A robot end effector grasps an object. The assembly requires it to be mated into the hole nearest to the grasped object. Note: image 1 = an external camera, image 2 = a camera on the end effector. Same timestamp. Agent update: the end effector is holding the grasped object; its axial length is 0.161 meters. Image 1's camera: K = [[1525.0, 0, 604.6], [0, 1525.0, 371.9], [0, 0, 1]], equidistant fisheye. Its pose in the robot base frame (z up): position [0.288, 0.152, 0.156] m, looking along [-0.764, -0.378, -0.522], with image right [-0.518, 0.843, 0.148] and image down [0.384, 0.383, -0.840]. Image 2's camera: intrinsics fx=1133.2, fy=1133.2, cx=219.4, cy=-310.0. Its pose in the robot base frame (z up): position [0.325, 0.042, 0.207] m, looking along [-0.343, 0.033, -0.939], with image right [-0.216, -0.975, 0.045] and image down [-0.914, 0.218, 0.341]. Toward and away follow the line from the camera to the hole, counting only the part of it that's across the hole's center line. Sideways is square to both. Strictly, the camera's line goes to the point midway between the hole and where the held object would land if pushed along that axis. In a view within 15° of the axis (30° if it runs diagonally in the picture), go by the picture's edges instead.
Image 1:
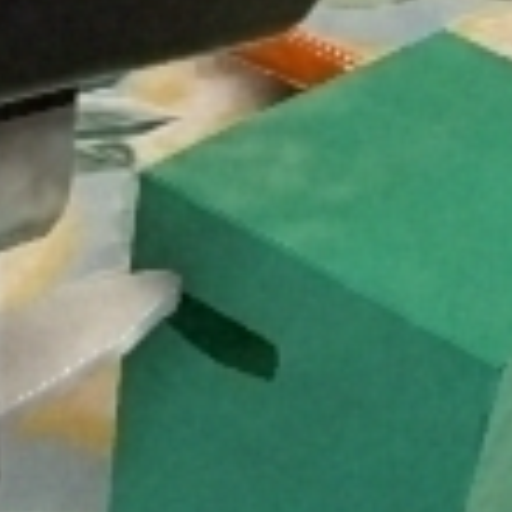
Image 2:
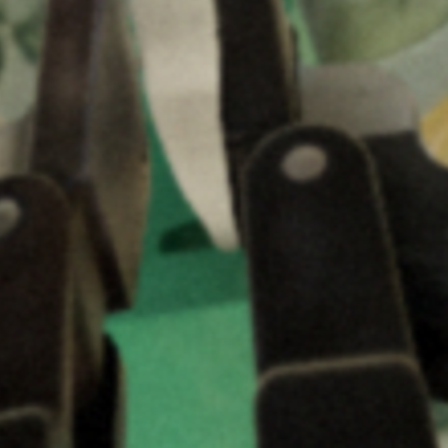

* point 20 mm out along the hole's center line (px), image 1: [71, 429]
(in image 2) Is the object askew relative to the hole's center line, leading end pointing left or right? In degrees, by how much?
left, 7°
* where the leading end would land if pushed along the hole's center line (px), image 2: [234, 252]
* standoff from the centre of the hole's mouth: 1.7 mm
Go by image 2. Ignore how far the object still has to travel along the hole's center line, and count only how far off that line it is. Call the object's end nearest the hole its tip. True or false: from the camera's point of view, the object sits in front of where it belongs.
True
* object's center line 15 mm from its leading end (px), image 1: [49, 346]
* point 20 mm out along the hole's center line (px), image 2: [162, 127]
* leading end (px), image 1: [173, 284]
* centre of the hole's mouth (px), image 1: [216, 336]
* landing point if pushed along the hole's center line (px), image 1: [184, 277]
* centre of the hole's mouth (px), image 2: [206, 232]
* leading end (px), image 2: [231, 243]
